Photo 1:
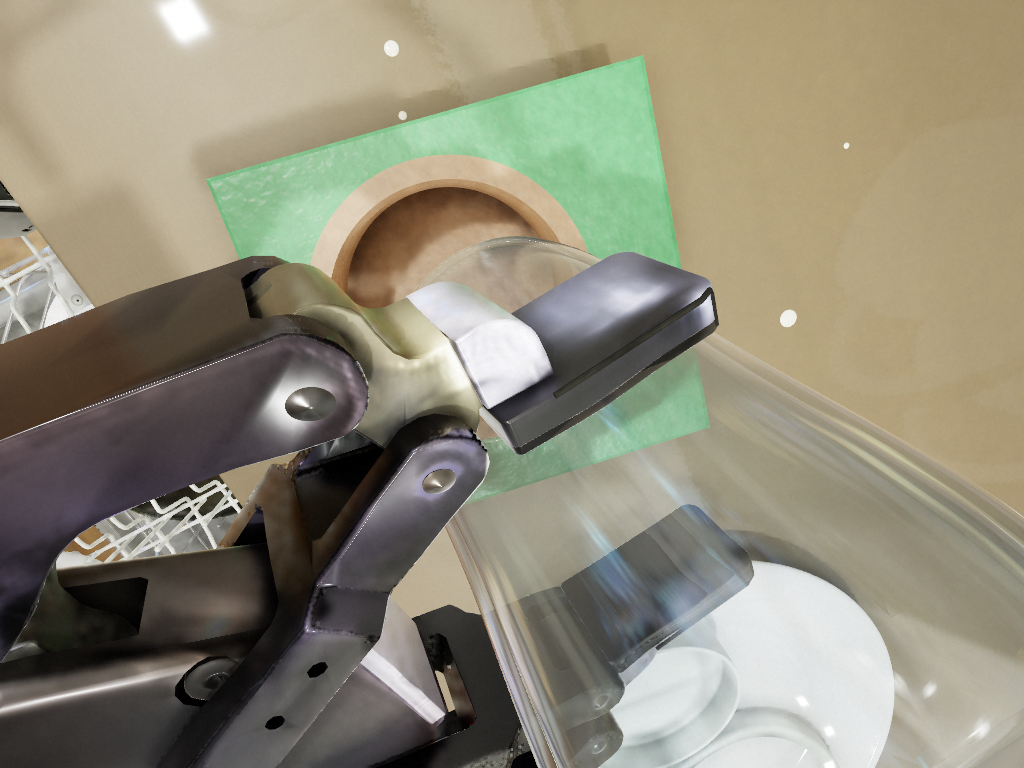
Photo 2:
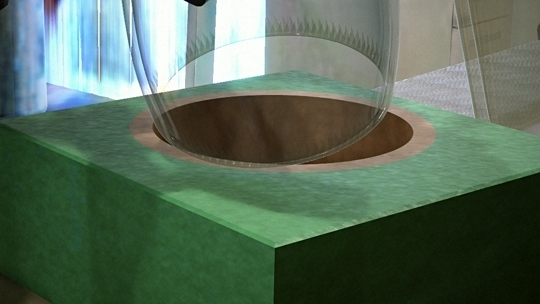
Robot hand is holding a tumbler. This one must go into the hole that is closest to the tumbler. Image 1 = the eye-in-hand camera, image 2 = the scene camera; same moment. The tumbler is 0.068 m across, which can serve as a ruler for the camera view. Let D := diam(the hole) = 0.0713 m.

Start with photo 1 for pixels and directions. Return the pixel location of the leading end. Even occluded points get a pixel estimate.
(504, 348)
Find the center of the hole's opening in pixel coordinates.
(456, 309)
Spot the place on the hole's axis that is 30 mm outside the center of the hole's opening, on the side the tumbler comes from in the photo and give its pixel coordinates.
(460, 327)
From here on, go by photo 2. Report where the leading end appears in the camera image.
(271, 96)
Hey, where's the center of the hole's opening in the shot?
(282, 126)
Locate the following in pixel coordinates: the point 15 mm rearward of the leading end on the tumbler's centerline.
(266, 47)
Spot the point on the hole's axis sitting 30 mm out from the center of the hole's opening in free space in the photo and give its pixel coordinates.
(285, 18)
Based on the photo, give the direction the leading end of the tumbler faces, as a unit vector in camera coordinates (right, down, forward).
[0.09, 0.80, 0.59]
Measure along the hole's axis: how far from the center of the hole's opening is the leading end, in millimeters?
12.2 mm
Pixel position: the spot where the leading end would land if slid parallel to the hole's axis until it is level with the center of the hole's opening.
(270, 141)
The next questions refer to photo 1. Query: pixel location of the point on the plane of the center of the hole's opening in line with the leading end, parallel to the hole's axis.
(499, 339)
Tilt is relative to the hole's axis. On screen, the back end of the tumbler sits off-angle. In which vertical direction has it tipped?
Down
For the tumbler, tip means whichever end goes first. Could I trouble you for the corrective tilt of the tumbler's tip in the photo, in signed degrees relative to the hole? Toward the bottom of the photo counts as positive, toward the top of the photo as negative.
+14.1°
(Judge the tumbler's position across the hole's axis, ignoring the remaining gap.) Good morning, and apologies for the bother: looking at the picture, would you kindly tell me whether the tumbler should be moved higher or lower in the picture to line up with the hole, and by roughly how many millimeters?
Higher, by 9.3 mm
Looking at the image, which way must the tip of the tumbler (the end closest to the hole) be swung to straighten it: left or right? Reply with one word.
right
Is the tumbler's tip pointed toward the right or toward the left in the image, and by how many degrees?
Toward the left, 15.1°
